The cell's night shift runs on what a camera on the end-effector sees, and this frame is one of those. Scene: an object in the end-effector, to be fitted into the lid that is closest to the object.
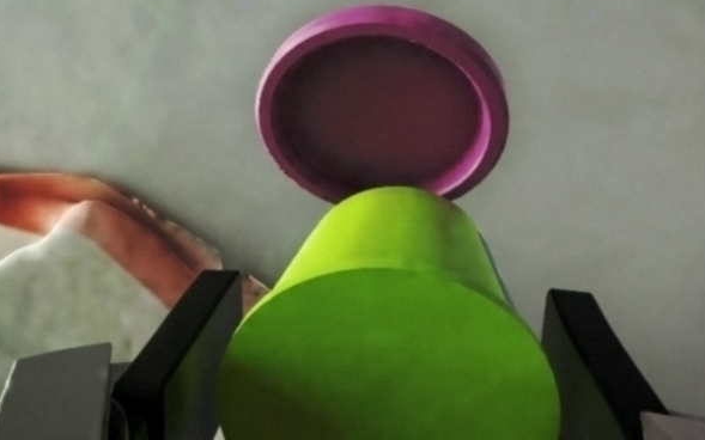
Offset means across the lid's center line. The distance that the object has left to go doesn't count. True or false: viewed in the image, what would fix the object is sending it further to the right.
False
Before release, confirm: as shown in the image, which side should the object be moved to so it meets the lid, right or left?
Left
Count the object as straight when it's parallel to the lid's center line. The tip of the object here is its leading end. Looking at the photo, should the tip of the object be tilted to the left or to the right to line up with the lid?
To the right.
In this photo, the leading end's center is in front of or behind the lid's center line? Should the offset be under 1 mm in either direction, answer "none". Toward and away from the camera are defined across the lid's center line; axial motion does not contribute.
behind
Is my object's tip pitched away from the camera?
Yes.
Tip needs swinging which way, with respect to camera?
Toward the camera.
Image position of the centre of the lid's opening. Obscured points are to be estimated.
(376, 128)
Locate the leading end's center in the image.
(396, 263)
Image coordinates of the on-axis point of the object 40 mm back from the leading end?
(395, 383)
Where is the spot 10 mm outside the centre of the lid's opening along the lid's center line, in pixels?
(370, 158)
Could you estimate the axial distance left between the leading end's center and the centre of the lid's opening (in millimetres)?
11.3 mm
